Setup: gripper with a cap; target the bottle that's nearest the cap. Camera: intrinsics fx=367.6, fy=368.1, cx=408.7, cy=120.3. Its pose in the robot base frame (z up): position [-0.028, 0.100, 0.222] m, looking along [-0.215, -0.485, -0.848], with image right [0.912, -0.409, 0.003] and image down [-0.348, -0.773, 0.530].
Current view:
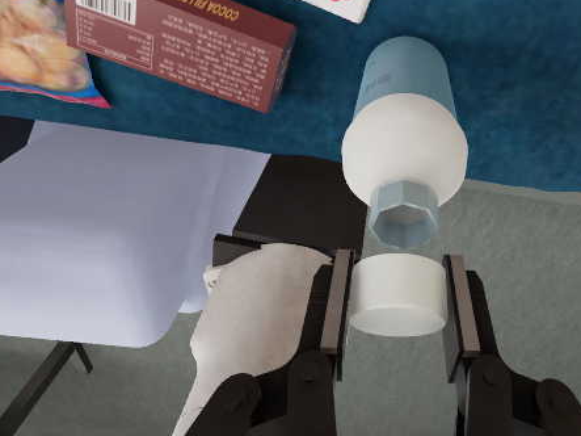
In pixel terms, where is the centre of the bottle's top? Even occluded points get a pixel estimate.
(404, 227)

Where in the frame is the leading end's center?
(399, 273)

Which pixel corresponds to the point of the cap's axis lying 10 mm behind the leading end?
(398, 301)

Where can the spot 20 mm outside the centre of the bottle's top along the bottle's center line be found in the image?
(403, 267)

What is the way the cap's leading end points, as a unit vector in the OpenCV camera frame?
[0.01, -0.72, 0.70]

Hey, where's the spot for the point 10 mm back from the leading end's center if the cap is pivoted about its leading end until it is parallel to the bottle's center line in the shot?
(398, 297)

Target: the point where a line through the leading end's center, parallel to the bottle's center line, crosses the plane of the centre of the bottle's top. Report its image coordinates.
(400, 231)

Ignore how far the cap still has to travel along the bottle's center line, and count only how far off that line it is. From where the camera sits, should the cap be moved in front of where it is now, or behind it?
in front

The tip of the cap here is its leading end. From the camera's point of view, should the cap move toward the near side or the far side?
Toward the near side.

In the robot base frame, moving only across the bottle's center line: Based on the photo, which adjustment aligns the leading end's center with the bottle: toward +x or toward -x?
+x

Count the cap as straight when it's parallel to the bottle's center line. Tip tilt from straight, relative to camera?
14° toward the camera.

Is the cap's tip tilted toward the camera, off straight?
Yes.

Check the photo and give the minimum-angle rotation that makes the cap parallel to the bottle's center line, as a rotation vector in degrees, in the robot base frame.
[-12, 7, 0]

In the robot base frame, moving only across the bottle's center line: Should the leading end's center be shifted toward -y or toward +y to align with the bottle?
+y

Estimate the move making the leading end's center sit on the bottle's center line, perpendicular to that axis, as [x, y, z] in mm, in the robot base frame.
[2.6, 1.5, 0.0]

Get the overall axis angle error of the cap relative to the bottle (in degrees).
14
